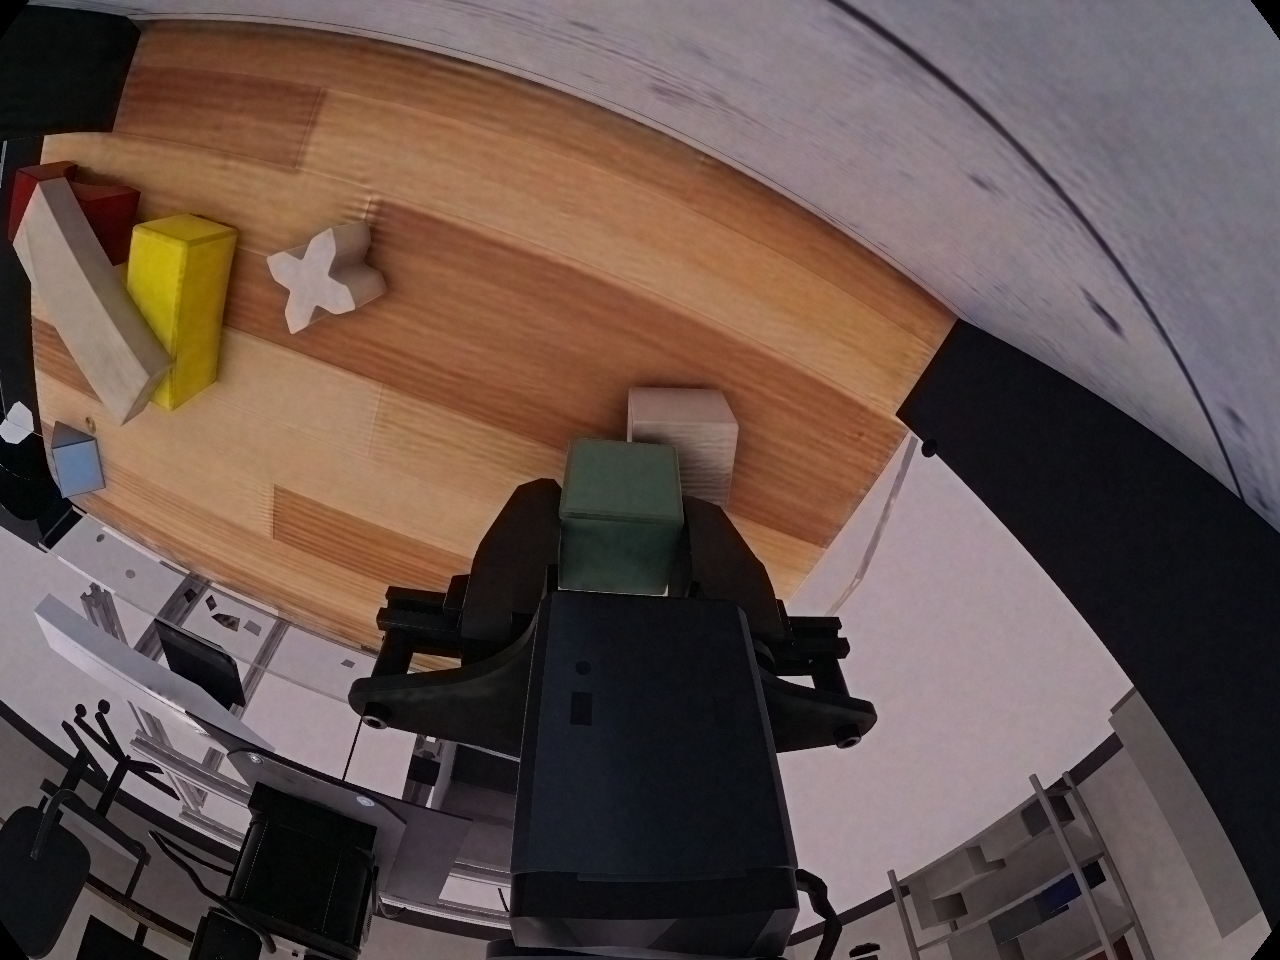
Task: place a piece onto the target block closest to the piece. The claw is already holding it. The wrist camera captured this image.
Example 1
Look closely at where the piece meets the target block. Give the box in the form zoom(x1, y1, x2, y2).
zoom(450, 250, 850, 650)
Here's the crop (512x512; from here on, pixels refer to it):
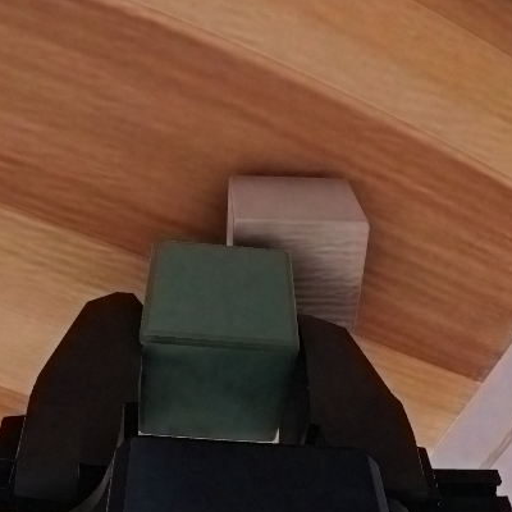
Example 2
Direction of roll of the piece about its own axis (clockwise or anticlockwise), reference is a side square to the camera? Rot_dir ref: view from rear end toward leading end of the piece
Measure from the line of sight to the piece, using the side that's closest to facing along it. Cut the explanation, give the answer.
clockwise
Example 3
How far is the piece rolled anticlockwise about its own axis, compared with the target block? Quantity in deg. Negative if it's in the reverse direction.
-4
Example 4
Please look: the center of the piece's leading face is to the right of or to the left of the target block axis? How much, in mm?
18.6 mm left
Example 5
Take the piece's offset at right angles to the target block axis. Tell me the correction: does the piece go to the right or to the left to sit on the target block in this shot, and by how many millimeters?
To the right, 18.6 millimeters
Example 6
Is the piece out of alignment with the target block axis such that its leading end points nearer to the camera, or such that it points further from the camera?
nearer
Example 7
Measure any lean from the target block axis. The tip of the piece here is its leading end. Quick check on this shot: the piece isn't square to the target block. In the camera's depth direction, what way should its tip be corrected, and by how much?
Away from the camera, 11°
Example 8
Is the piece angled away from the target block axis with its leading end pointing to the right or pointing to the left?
right
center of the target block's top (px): (297, 281)
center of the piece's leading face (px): (215, 295)
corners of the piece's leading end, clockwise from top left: (153, 236), (291, 248), (270, 346), (148, 337)
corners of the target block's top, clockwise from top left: (233, 220), (371, 224), (355, 336), (228, 335)
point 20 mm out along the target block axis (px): (309, 330)
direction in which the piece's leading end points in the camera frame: [-0.02, -0.67, 0.75]
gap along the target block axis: 3.1 mm
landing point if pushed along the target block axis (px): (215, 288)
